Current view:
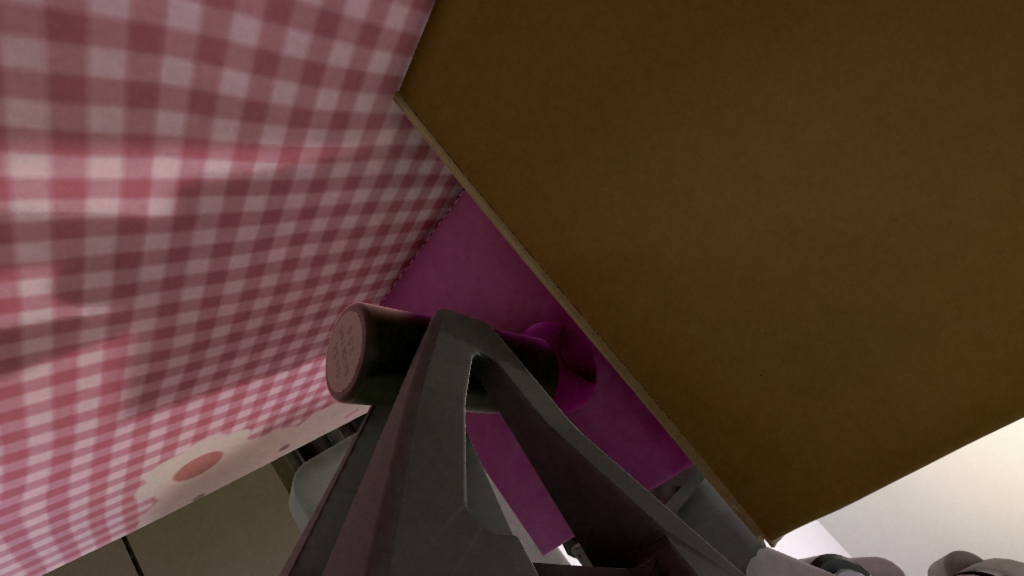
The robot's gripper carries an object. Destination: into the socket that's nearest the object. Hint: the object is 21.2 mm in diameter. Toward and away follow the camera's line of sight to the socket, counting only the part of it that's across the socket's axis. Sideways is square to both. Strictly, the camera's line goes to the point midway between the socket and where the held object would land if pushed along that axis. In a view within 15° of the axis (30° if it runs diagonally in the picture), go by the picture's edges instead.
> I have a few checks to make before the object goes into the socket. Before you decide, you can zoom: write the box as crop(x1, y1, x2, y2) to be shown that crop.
crop(210, 166, 620, 576)
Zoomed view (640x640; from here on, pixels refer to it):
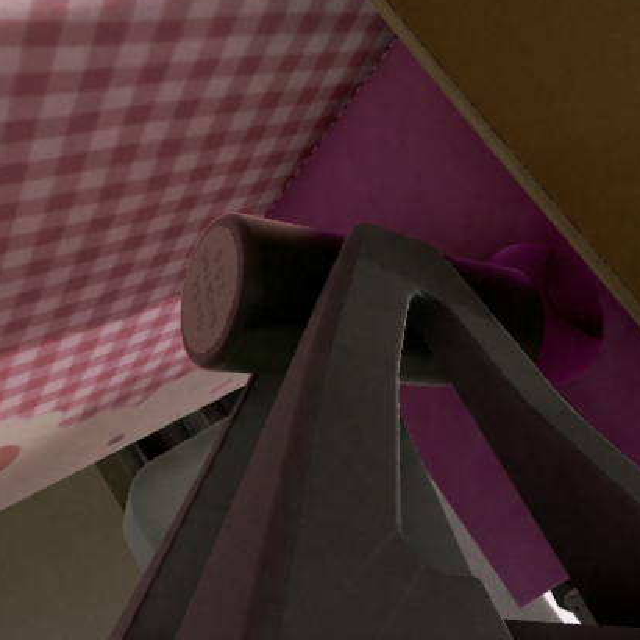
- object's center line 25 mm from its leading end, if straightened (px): (413,375)
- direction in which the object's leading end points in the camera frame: [0.75, 0.21, 0.63]
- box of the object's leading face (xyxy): [461, 268, 544, 390]
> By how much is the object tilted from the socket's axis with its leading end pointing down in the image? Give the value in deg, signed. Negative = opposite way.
25.2
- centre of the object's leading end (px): (500,328)
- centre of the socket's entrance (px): (535,314)
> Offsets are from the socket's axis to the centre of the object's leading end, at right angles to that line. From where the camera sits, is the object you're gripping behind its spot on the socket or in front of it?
Behind
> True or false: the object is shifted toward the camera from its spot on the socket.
False
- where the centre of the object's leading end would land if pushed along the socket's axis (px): (516,319)
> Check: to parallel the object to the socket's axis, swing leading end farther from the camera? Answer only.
yes
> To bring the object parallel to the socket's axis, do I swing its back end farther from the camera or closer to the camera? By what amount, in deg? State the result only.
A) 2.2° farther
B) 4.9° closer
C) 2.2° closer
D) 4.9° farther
B
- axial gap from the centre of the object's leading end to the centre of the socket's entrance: 5.4 mm
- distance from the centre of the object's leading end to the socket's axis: 4.2 mm
